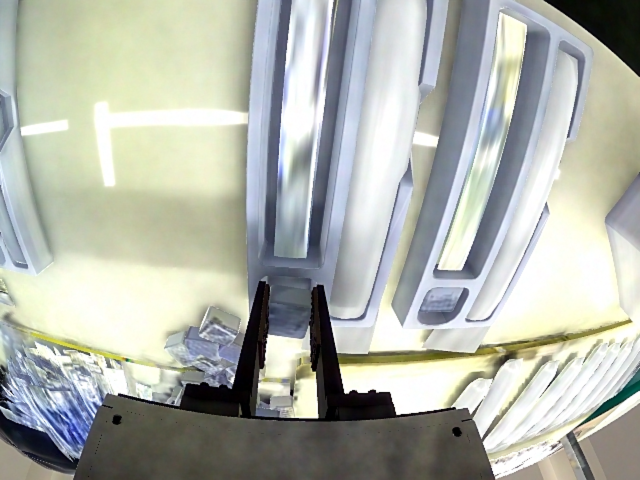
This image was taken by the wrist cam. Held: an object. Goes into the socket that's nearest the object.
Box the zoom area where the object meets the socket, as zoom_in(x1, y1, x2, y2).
zoom_in(240, 260, 340, 360)
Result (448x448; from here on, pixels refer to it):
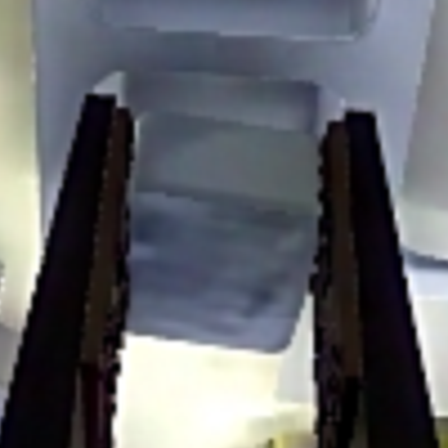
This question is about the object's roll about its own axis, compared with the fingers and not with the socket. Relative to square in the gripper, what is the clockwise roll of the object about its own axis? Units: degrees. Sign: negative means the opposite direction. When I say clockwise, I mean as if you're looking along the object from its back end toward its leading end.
7
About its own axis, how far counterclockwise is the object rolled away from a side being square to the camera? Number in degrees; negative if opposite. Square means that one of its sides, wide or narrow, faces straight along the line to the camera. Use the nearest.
-8
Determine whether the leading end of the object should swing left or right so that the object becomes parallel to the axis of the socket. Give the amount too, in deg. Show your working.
Leading end at x=218, y=191
10 mm back along its center line: x=215, y=242
If it were straight, that would be at x=215, y=239
The difference has a component of 0.2 px right
At about 7.07 px/mm, that's 0.2 / 7.07 = 0.0 mm
Its back end leans asin(0.0 / 10) = 0° that way
Answer: 0 degrees
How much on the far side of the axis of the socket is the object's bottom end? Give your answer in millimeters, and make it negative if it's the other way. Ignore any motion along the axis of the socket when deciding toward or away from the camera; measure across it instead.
-0.1
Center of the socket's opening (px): x=215, y=171
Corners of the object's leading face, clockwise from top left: x=140, y=99, x=333, y=129, x=287, y=271, x=113, y=246
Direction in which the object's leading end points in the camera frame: [-0.04, -0.56, 0.83]
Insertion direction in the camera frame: [-0.04, -0.52, 0.85]
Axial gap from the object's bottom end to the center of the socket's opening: 4.5 mm
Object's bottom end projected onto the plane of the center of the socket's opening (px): x=219, y=170
